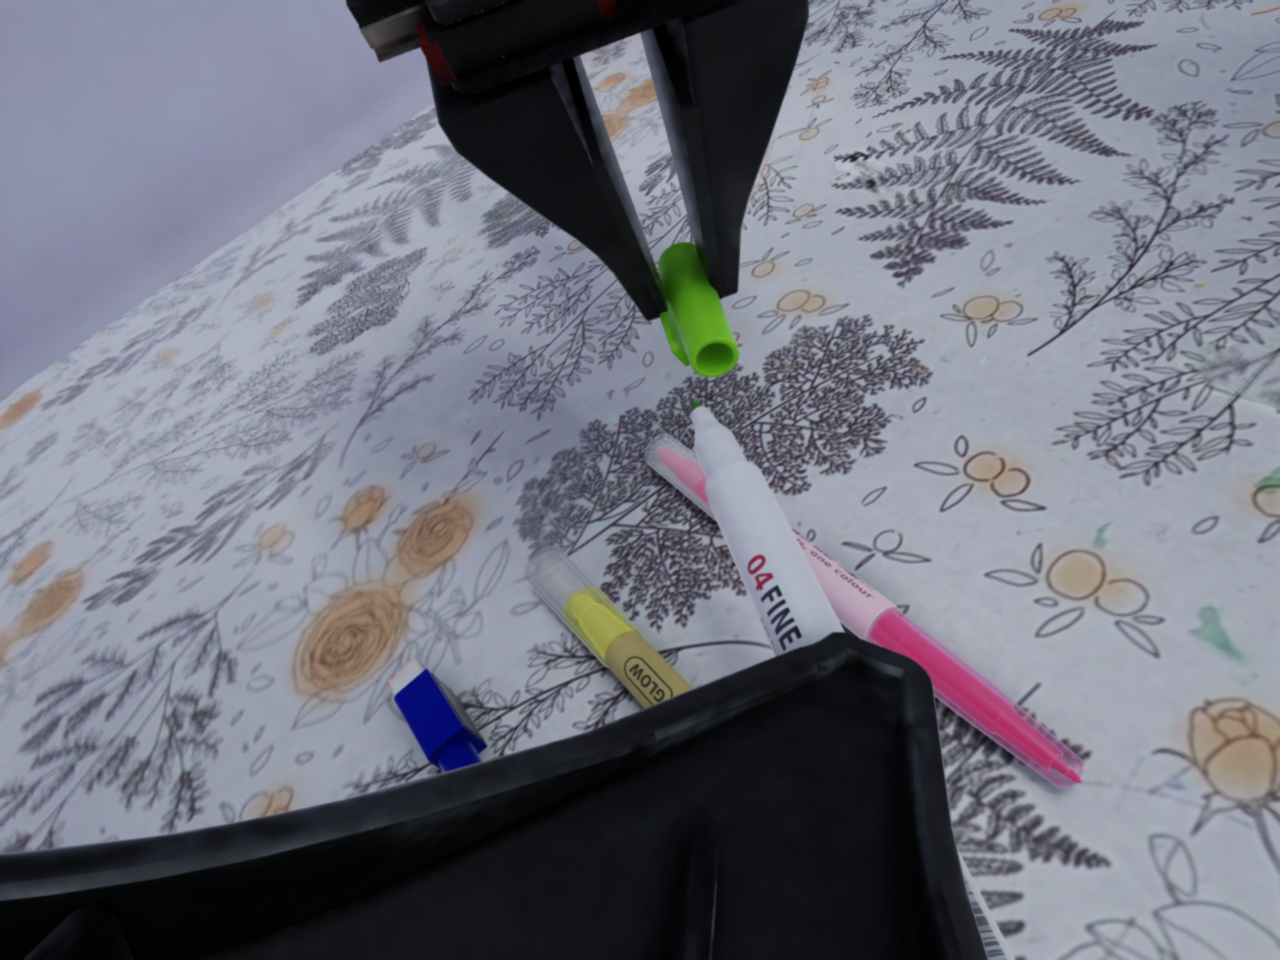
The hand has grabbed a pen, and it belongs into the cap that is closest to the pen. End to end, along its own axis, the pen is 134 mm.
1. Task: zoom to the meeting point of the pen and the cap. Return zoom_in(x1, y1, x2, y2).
zoom_in(460, 200, 780, 520)
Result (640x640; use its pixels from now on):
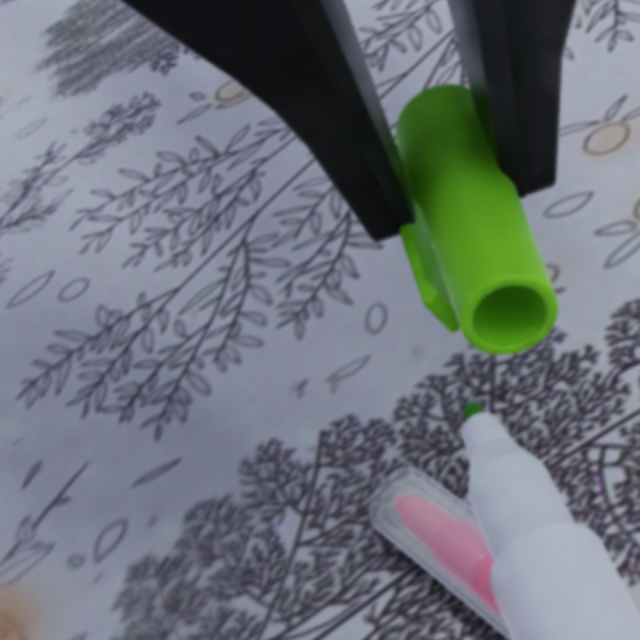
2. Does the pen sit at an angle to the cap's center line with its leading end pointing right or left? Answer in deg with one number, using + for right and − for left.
-6
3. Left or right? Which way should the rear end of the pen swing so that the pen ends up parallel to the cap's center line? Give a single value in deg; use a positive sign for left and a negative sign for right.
6
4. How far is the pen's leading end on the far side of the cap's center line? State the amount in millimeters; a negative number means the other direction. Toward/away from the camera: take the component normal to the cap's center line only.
-12.5
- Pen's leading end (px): [469, 404]
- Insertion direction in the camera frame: [-0.14, -0.70, 0.70]
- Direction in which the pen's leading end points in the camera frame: [-0.23, -0.66, 0.72]
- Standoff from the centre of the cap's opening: 26.3 mm
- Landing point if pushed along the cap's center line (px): [422, 249]
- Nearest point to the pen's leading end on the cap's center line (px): [563, 471]
